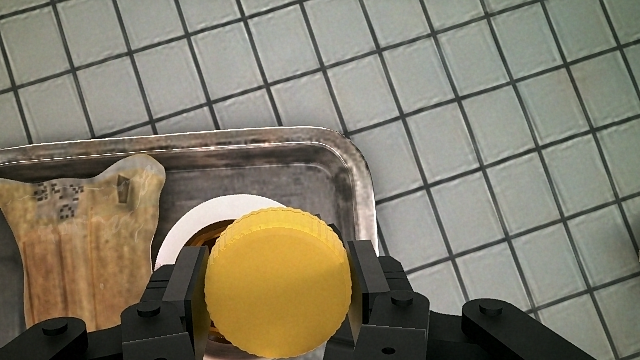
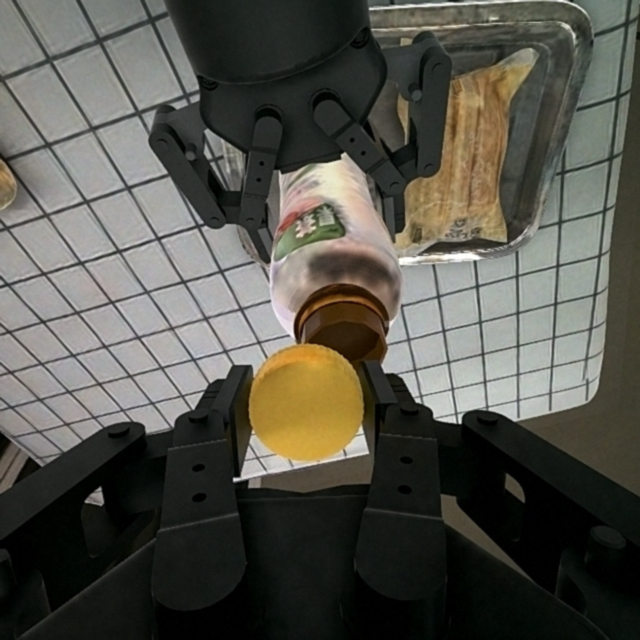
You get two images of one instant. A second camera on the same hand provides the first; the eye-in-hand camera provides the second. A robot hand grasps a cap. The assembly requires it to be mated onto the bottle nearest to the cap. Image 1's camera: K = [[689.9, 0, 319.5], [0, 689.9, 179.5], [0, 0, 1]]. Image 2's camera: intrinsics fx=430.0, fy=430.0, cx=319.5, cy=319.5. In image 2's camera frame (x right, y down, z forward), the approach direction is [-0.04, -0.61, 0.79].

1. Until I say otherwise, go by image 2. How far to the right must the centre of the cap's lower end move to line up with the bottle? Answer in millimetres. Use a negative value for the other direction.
16
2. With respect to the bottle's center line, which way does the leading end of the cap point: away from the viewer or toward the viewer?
away
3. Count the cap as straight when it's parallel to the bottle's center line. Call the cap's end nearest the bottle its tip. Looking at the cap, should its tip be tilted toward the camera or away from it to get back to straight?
toward
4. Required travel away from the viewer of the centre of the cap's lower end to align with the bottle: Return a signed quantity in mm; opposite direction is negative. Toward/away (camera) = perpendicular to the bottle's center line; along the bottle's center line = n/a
-1
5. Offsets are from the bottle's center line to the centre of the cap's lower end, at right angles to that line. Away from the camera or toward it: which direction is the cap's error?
Away from the camera.
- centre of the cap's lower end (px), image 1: (278,274)
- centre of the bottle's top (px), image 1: (229,282)
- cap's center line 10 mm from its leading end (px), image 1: (278,289)
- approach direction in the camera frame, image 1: [-0.03, 0.12, 0.99]
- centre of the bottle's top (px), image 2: (344,352)
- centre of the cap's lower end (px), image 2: (306,395)
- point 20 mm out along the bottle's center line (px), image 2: (349,389)
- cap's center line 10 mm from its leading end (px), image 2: (306,408)
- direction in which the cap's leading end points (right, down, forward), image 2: [-0.03, -0.27, 0.96]
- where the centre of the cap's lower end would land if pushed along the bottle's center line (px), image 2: (305,357)
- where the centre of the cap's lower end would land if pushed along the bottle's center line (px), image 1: (280,272)
